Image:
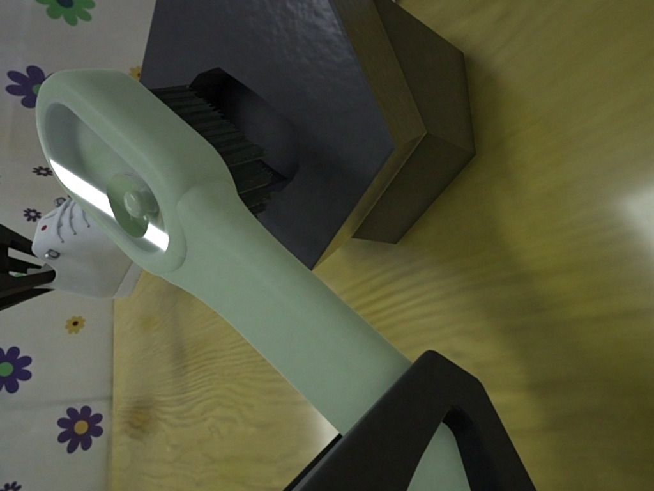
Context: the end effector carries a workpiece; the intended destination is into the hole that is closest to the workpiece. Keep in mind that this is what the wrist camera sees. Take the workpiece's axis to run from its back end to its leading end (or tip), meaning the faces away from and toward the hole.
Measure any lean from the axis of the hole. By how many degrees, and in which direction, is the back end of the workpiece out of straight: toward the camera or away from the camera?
6°, away from the camera

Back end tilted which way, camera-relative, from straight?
Away from the camera.

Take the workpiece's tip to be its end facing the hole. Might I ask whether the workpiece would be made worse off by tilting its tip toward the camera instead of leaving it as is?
Yes

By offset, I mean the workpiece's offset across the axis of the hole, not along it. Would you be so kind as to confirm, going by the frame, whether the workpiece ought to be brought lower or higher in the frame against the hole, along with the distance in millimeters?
Higher, 5.6 mm

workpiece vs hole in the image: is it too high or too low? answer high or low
low

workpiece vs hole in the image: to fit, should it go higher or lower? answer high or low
high

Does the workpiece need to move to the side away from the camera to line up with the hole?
Yes

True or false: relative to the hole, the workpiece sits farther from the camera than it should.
False

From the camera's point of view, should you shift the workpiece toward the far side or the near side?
The far side
